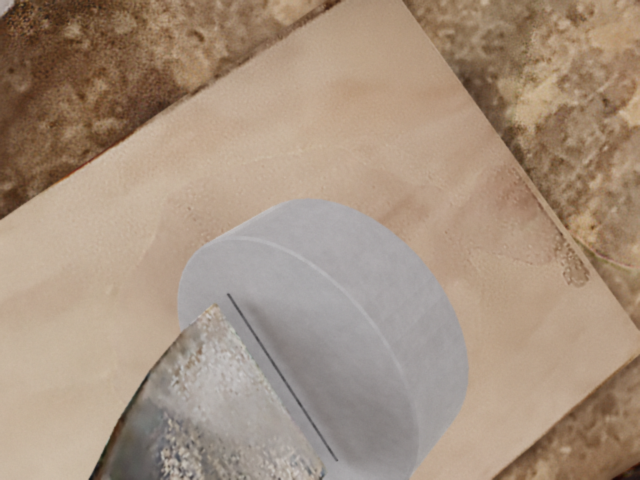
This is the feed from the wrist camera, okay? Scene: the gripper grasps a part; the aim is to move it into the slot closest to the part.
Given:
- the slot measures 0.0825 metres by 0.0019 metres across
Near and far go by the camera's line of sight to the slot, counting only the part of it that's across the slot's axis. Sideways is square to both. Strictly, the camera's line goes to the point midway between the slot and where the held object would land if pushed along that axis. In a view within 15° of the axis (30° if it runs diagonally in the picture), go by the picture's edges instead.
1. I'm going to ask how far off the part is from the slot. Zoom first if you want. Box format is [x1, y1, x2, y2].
[100, 190, 390, 480]
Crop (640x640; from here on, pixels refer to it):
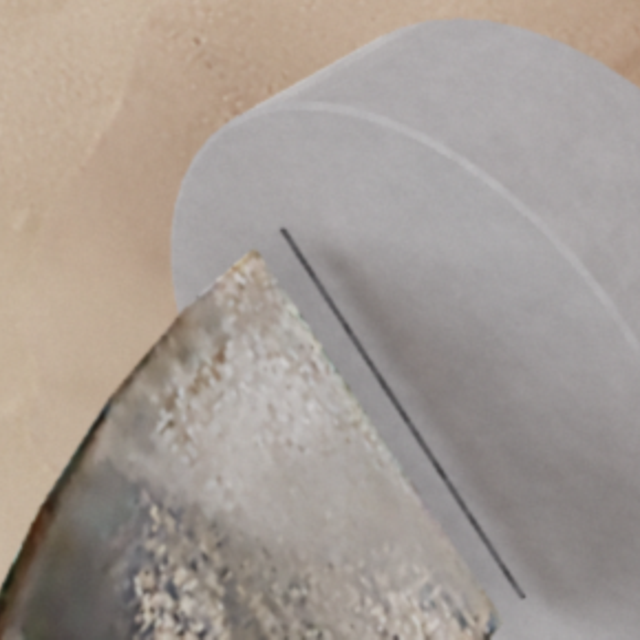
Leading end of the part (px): [379, 436]
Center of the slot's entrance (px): [402, 413]
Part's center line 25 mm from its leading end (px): [305, 511]
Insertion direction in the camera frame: [0.60, -0.40, 0.69]
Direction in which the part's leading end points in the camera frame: [0.42, -0.30, 0.85]
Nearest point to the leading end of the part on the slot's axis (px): [372, 439]
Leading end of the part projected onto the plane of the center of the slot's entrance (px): [409, 410]
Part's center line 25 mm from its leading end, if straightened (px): [282, 519]
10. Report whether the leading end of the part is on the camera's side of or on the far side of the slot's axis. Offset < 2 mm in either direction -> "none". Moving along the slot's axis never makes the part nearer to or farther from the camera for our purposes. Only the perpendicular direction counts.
Camera's side
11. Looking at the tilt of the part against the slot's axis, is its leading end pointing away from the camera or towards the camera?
Away
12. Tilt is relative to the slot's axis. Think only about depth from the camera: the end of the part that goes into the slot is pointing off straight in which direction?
Away from the camera
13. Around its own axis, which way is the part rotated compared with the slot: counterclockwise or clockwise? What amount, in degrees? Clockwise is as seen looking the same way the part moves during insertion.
0°
